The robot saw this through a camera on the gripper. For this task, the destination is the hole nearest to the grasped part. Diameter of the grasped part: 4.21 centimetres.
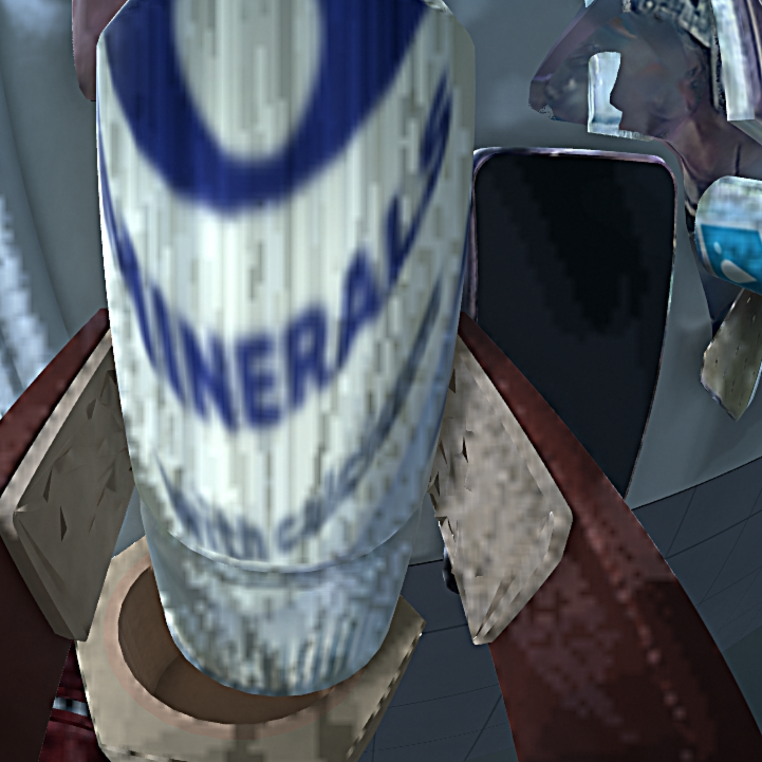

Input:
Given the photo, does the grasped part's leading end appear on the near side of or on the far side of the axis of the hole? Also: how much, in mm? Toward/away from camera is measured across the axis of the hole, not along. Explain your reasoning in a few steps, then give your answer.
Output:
Leading end at [278, 603], hole at [238, 616]
Gap along the axis ≈ 0.4 mm
Pushed straight in, it lands at [278, 604]
Its miss has a component of 11.8 px to the far side
Scale that way ≈ 4.09 px/mm
Offset = 11.8 / 4.09 = 2.9 mm
Answer: 2.9 mm to the far side
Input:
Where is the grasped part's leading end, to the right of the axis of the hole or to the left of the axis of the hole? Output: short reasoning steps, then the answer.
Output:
Leading end at [278, 603], hole at [238, 616]
Gap along the axis ≈ 0.4 mm
Pushed straight in, it lands at [278, 604]
Its miss has a component of 40.3 px right
Scale that way ≈ 5.35 px/mm
Offset = 40.3 / 5.35 = 7.5 mm
Answer: right
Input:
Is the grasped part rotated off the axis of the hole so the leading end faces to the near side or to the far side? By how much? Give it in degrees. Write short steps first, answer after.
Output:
Leading end at [278, 603]
50 mm back along its center line: [283, 359]
If it were straight, that would be at [287, 358]
The difference has a component of 1.1 px to the near side
At about 2.96 px/mm, that's 1.1 / 2.96 = 0.4 mm
Its back end leans asin(0.4 / 50) = 0° that way
Answer: 0 degrees
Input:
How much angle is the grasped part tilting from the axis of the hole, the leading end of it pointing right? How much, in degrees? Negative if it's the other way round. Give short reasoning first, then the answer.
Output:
Leading end at [278, 603]
50 mm back along its center line: [283, 359]
If it were straight, that would be at [287, 358]
The difference has a component of 4.3 px left
At about 7.7 px/mm, that's 4.3 / 7.7 = 0.6 mm
Its back end leans asin(0.6 / 50) = 1° that way, so its leading end points right
Answer: +1
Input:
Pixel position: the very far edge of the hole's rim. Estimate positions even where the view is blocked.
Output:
[241, 535]
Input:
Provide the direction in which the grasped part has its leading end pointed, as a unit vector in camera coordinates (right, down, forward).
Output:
[0.00, 0.92, 0.39]
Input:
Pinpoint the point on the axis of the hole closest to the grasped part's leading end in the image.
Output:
[238, 615]
